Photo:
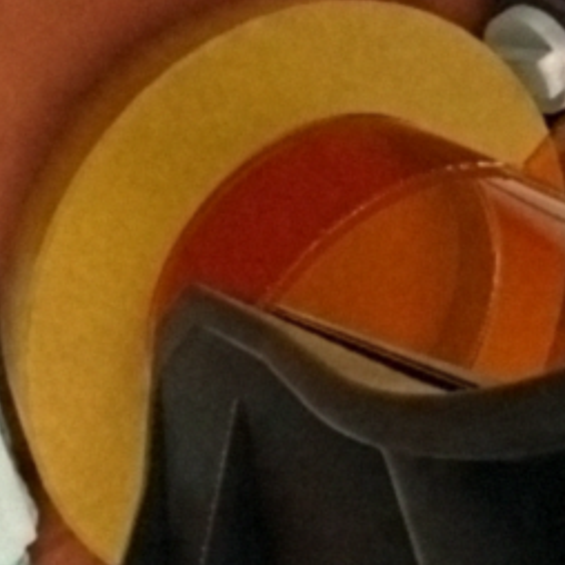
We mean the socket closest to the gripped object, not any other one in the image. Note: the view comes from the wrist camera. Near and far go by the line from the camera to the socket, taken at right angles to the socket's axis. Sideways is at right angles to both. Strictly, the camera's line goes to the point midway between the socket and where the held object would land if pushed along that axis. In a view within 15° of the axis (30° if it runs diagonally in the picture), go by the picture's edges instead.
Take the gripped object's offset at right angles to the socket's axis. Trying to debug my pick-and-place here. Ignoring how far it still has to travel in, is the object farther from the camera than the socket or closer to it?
Closer
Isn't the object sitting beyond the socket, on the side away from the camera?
No
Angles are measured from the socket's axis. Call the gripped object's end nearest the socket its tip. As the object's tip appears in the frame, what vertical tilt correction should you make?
Tip tilted down
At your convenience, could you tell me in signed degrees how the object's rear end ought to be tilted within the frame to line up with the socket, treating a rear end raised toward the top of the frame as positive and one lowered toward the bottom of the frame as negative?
+5°
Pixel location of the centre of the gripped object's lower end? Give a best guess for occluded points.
x=340, y=309
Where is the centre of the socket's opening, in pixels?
x=343, y=308
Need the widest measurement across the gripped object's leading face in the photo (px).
410 px
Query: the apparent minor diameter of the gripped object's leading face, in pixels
314 px
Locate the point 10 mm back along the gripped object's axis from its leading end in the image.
x=364, y=333
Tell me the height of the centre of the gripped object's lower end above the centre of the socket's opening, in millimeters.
9.1 mm
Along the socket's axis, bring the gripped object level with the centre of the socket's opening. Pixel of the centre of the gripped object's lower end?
x=319, y=292
